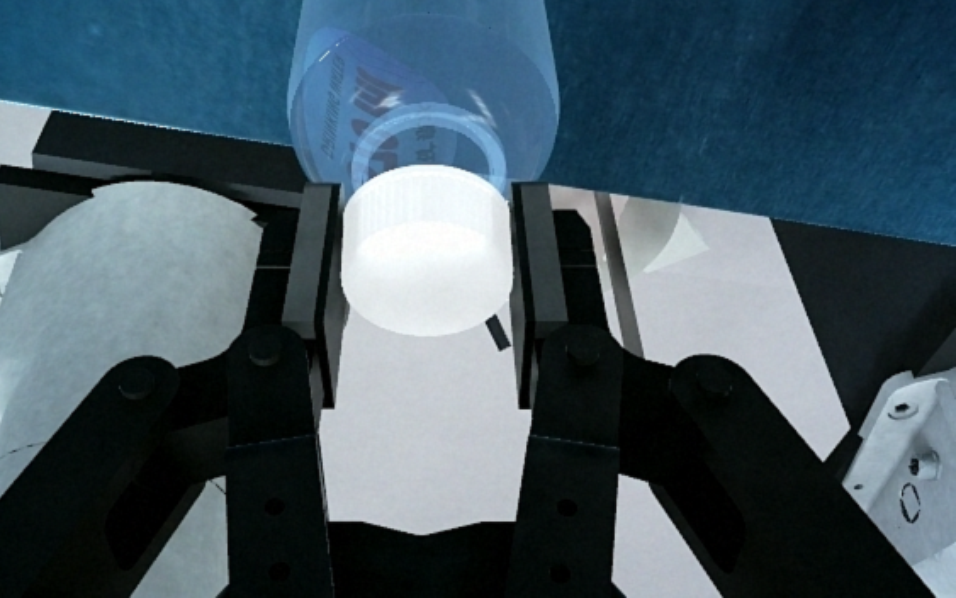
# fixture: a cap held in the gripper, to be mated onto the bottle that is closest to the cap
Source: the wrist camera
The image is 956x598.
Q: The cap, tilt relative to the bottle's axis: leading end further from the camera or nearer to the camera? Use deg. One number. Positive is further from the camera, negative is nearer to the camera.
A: -5
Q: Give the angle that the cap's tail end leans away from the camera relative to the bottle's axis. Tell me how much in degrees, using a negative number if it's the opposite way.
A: 5
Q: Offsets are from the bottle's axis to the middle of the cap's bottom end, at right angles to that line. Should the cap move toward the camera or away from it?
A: away
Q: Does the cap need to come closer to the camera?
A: No.
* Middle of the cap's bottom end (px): (426, 226)
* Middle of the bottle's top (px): (428, 177)
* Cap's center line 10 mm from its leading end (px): (427, 266)
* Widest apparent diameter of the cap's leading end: 169 px
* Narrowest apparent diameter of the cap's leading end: 117 px
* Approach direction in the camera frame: [0.01, -0.68, 0.73]
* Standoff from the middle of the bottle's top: 17.4 mm
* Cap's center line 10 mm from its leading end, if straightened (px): (426, 262)
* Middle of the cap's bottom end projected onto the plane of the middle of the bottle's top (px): (426, 169)
